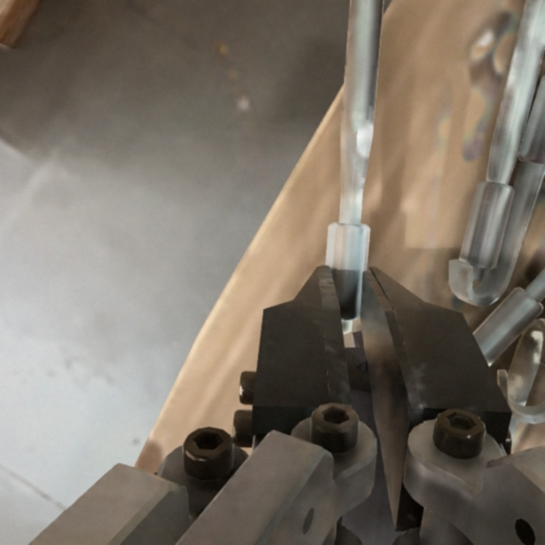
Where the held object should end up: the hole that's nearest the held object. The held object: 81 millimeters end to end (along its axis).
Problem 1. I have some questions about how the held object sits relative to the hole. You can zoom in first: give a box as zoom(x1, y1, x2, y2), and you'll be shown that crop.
zoom(210, 190, 430, 410)
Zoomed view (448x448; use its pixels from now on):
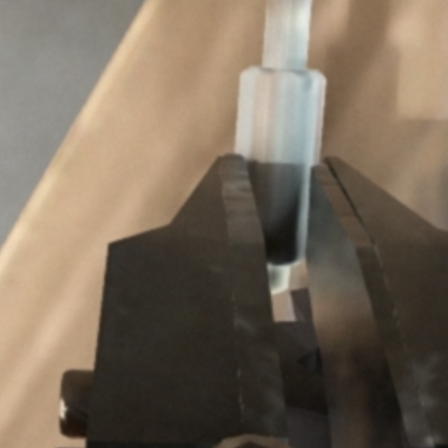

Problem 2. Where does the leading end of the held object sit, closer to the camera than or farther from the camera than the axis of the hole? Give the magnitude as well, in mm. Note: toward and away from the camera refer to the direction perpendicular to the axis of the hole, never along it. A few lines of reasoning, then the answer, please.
Leading end at (266, 290), hole at (352, 366)
Gap along the axis ≈ 5.8 mm
Pushed straight in, it lands at (261, 343)
Its miss has a component of 11.0 px farther from the camera
Scale that way ≈ 2.95 px/mm
Offset = 11.0 / 2.95 = 3.7 mm
Answer: farther, 3.7 mm

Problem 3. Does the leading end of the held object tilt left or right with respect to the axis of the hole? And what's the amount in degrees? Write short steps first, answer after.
Leading end at (266, 290)
30 mm back along its center line: (289, 4)
If it were straight, that would be at (294, 5)
The difference has a component of 5.7 px left
At about 9.91 px/mm, that's 5.7 / 9.91 = 0.6 mm
Its back end leans asin(0.6 / 30) = 1° that way, so its leading end points right
Answer: right, 1°
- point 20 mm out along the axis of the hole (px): (374, 174)
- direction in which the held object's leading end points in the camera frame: [-0.06, 0.99, 0.15]
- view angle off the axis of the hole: 72°
